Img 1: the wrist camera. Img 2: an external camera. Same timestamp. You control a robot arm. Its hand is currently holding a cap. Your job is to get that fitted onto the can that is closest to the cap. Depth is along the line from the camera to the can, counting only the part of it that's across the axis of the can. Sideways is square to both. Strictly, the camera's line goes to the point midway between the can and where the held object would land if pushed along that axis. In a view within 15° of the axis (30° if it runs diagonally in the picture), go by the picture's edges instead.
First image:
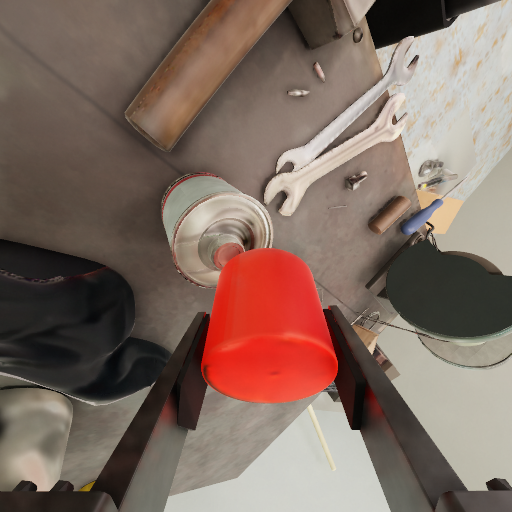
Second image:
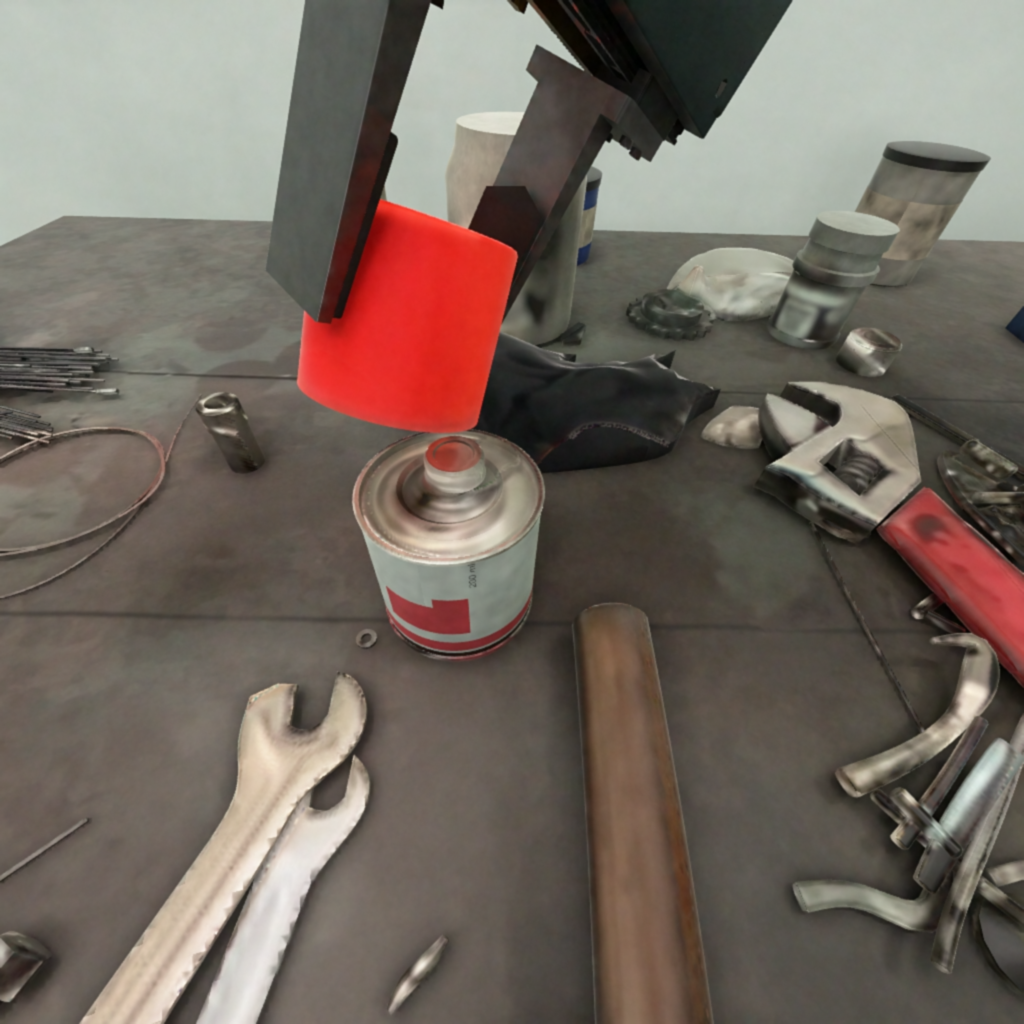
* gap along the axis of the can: 2.34 cm
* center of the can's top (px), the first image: (229,256)
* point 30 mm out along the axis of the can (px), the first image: (248,284)
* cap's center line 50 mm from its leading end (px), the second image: (423,225)
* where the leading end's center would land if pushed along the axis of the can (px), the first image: (249,267)
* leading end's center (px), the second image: (392,398)
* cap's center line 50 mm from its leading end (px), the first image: (268,373)
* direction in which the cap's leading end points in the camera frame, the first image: [0.01, -0.58, 0.81]
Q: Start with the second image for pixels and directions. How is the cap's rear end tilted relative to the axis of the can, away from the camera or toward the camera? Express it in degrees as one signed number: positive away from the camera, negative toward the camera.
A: 19
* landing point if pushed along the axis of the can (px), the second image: (402,454)
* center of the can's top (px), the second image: (453,453)
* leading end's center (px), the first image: (265,287)
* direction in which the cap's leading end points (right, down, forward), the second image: [-0.28, 0.86, 0.42]
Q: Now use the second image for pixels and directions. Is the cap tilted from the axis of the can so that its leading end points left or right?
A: left
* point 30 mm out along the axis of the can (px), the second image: (448,380)
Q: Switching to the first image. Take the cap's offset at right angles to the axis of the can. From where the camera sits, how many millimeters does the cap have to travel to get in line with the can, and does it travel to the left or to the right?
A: 6.4 mm, to the left
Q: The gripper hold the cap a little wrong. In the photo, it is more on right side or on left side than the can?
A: Right side
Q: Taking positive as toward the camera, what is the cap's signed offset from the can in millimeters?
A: -17.0 mm
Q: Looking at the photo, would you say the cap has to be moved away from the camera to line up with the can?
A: No
